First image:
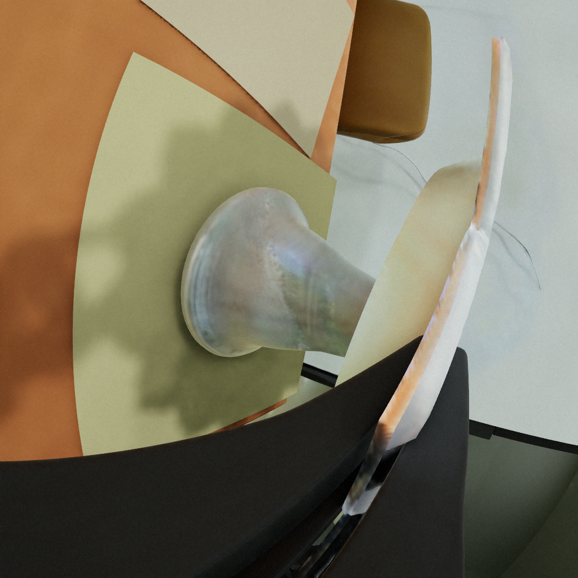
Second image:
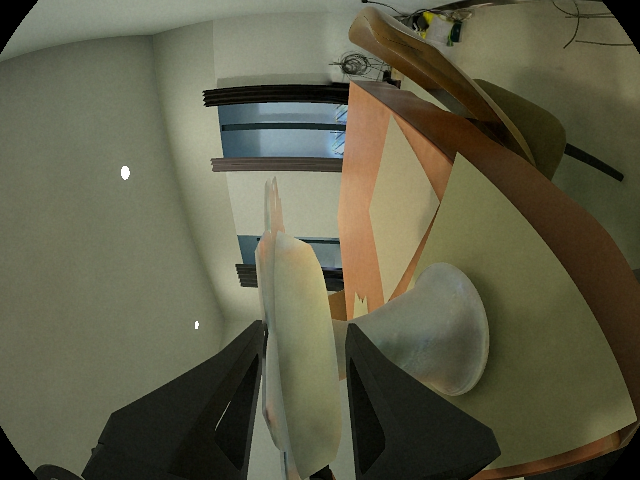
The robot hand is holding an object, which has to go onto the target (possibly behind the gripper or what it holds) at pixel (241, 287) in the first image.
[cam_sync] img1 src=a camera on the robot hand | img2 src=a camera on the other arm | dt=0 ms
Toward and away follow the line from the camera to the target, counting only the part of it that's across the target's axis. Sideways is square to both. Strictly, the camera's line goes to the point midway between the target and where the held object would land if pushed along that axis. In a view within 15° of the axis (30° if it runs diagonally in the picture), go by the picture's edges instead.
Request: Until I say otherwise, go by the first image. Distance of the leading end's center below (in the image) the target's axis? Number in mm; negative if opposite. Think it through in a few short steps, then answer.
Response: Leading end at (253, 274), target at (241, 287)
Gap along the axis ≈ 12.4 mm
Pushed straight on, it lands at (242, 272)
Its miss has a component of 15.4 px toward the top of the picture
Scale that way ≈ 1.19 px/mm
Offset = 15.4 / 1.19 = 12.9 mm
Answer: -12.9
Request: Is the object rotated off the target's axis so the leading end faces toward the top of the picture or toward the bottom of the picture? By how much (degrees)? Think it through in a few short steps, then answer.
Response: Leading end at (253, 274)
50 mm back along its center line: (303, 294)
If it were straight, that would be at (306, 287)
The difference has a component of 8.3 px toward the bottom of the picture
At about 1.39 px/mm, that's 8.3 / 1.39 = 6.0 mm
Its back end leans asin(6.0 / 50) = 7° that way, so its leading end points toward the top of the picture
Answer: 7° up
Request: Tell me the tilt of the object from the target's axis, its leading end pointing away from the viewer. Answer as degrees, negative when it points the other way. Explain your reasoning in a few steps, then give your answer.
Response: If it were straight, the object would be seen about 50° from end-on
It's seen about 50° from end-on
Its back end leans 50 - 50 = 0°
Answer: 0
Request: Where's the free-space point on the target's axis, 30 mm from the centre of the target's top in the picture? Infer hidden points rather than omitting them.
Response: (268, 295)
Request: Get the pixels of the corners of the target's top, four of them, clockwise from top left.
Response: (133, 50), (337, 180), (297, 393), (87, 479)
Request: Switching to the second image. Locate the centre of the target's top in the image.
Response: (459, 338)
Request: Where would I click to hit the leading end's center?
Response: (445, 329)
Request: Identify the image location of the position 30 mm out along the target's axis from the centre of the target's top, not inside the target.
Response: (434, 341)
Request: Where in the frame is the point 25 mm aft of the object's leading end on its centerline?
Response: (425, 334)
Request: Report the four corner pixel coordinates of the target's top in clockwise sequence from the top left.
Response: (456, 150), (637, 421), (428, 474), (397, 307)
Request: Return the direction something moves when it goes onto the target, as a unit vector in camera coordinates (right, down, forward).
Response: [1.00, 0.03, 0.04]
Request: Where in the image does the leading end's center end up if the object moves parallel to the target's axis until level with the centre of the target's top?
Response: (455, 328)
